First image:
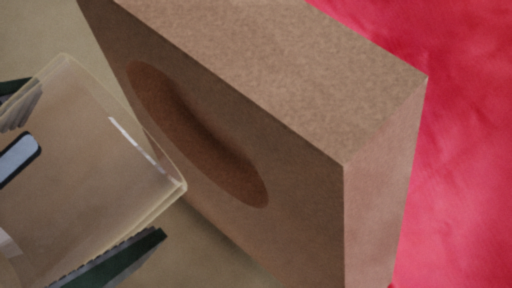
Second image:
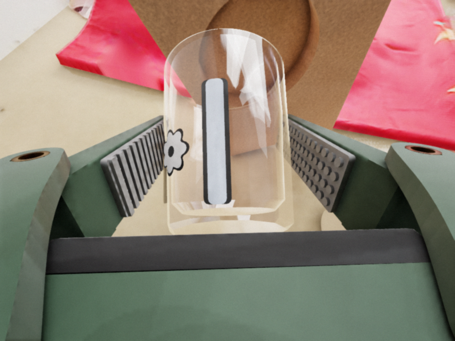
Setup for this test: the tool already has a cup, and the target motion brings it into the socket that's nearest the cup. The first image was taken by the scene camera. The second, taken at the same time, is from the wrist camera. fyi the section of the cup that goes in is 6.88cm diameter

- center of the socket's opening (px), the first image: (195, 137)
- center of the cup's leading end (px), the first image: (127, 120)
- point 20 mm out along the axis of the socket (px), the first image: (157, 173)
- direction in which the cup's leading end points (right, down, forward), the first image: [0.75, -0.67, 0.03]
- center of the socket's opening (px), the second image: (256, 64)
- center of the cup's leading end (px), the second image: (224, 82)
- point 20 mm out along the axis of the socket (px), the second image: (263, 86)
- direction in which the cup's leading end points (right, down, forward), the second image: [-0.03, -0.99, 0.15]
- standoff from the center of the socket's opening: 13 mm
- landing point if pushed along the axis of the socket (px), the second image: (222, 67)
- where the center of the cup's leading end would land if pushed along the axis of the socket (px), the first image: (153, 97)

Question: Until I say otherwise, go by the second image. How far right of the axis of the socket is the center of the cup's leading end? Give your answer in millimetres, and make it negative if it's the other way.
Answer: -22

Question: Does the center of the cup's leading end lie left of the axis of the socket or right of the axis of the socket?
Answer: left

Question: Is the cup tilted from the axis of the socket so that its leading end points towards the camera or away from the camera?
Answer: towards

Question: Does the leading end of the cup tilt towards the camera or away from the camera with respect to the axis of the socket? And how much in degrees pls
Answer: 13° towards

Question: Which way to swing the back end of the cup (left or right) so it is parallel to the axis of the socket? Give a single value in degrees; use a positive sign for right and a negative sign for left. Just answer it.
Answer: 9

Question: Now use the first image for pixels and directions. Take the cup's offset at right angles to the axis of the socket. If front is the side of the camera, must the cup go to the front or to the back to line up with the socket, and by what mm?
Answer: To the front, 6 mm.
